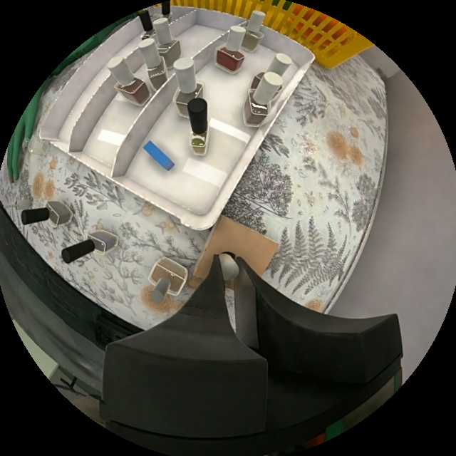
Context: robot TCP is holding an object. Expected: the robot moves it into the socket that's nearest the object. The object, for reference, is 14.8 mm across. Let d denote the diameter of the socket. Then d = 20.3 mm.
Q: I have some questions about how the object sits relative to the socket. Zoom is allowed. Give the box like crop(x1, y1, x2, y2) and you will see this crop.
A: crop(170, 210, 270, 310)
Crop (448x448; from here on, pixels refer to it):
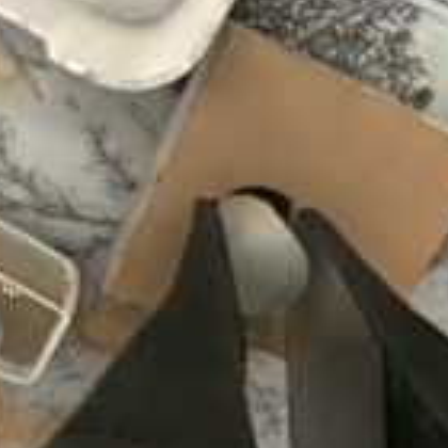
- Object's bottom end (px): (242, 232)
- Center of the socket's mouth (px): (254, 234)
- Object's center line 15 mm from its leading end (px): (251, 252)
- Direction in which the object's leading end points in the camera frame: [-0.13, -0.02, 0.99]
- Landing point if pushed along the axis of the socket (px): (241, 230)

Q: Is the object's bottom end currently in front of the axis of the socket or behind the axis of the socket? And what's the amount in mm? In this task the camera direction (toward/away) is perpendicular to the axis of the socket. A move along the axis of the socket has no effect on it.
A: 1.6 mm in front

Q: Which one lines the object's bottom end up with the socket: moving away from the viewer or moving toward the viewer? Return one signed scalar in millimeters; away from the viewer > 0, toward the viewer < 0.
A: 1.6

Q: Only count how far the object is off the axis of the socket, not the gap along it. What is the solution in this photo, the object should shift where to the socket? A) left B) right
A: B

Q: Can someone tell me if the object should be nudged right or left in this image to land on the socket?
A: It should be nudged right.

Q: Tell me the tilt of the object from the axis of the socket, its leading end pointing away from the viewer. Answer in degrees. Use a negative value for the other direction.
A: 8.4

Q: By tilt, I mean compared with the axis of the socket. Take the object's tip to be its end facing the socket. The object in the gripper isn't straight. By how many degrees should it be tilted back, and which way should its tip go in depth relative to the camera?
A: 8.4°, tip toward the camera
